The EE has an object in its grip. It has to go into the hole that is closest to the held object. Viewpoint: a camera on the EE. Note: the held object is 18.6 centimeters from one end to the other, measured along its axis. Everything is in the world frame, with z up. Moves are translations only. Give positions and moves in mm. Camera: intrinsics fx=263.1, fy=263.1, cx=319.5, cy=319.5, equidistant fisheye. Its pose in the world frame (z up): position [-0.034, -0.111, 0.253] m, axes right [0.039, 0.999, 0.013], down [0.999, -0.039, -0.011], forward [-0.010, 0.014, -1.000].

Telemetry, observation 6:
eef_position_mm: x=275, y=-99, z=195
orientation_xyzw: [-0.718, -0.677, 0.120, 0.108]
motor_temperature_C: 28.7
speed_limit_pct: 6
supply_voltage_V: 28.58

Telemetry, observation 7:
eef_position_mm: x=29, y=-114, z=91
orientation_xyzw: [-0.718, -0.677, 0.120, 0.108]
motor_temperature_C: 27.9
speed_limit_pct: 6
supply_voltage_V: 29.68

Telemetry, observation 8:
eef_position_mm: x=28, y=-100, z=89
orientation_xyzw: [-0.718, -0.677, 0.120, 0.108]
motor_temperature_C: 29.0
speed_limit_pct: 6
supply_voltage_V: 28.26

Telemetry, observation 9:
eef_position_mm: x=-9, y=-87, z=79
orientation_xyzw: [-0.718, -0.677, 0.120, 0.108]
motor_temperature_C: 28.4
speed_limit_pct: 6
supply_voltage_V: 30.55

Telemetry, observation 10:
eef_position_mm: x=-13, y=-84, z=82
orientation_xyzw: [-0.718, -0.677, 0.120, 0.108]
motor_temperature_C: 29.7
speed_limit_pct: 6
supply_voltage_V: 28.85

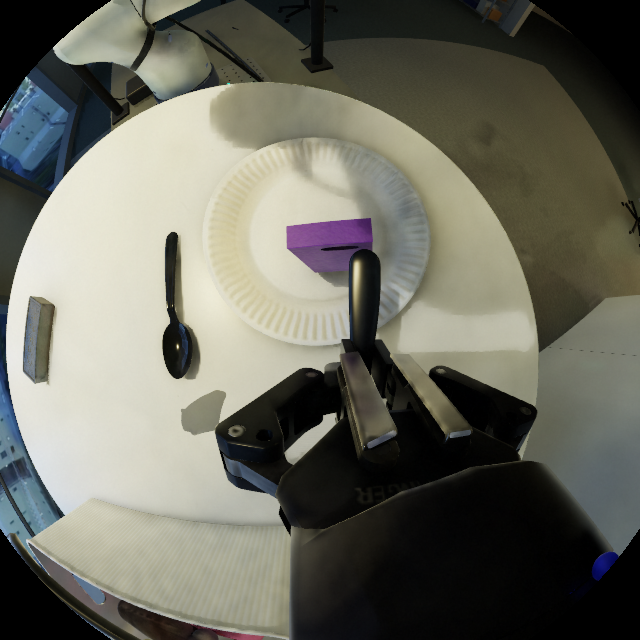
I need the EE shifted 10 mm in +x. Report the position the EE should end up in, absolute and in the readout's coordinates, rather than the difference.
x=-3, y=-84, z=82
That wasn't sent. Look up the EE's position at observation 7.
x=29, y=-114, z=91
